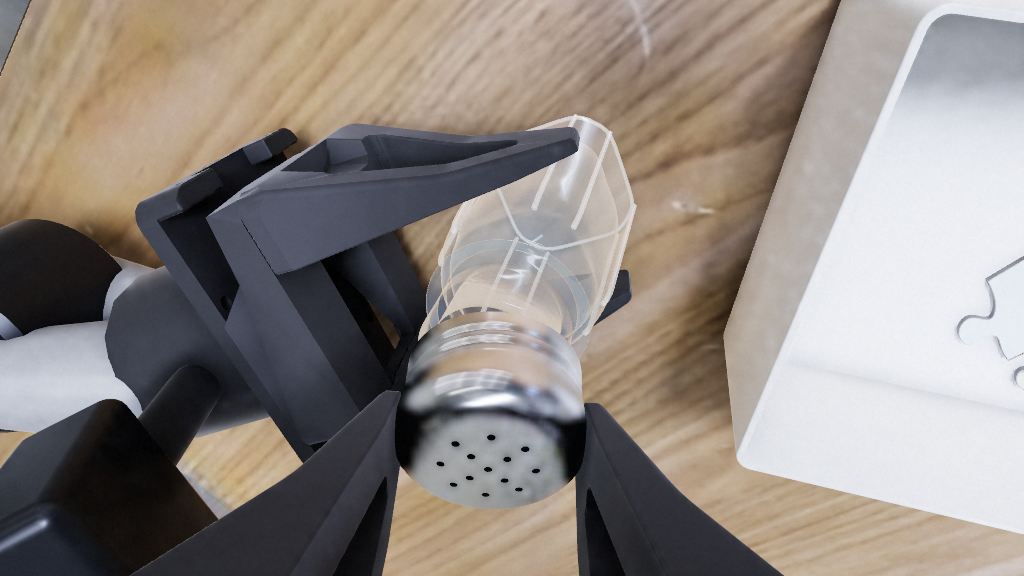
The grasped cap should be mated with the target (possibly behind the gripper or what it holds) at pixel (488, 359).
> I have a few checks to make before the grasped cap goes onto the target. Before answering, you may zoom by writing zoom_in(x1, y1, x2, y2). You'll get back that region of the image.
zoom_in(340, 240, 620, 520)
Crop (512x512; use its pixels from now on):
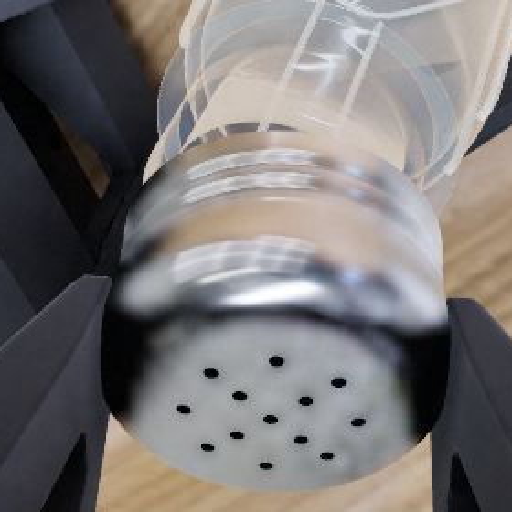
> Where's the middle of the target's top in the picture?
(272, 218)
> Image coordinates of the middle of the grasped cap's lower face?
(282, 248)
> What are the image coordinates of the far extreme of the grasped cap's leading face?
(240, 343)
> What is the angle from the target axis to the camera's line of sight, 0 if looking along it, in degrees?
40 deg
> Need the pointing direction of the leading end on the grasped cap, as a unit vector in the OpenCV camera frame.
[0.03, -0.63, 0.78]
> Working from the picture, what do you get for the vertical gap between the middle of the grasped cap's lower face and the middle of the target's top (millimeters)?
5 mm
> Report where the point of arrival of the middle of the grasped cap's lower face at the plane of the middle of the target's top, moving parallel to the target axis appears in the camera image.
(294, 220)
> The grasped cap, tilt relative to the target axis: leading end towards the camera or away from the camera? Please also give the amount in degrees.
towards, 4 deg
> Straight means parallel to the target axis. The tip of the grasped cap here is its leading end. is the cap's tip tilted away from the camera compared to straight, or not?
no
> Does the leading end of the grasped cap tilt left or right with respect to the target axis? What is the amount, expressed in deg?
left, 13 deg
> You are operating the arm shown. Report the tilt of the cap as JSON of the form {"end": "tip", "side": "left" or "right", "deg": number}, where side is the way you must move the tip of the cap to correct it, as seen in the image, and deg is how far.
{"end": "tip", "side": "right", "deg": 13}
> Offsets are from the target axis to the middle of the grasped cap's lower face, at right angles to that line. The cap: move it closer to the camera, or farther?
Farther
